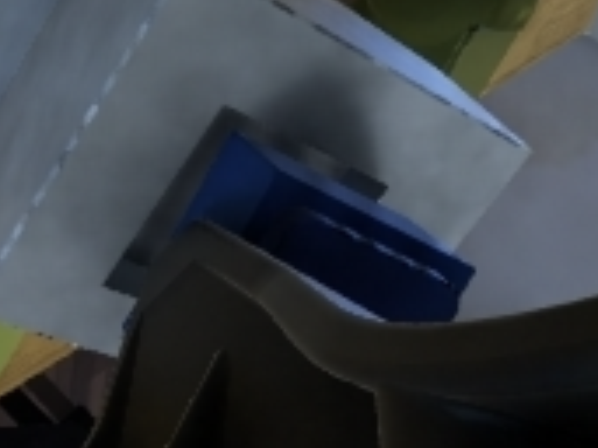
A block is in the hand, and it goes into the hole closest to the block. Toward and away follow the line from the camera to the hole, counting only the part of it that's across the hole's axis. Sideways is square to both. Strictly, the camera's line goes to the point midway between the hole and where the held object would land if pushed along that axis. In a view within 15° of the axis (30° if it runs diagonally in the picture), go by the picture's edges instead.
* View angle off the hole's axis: 40 degrees
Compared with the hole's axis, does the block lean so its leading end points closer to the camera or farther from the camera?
Farther
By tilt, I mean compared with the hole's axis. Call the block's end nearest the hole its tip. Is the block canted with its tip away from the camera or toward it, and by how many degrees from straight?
Tip away from the camera, 13°
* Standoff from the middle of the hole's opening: 8.8 mm
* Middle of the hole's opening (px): (249, 235)
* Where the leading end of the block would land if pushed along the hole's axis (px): (249, 238)
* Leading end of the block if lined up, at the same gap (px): (270, 269)
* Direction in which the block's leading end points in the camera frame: [-0.27, -0.30, 0.92]
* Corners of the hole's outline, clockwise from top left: (223, 104), (389, 186), (270, 344), (101, 286)
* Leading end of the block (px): (270, 272)
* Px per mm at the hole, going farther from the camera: 5.1
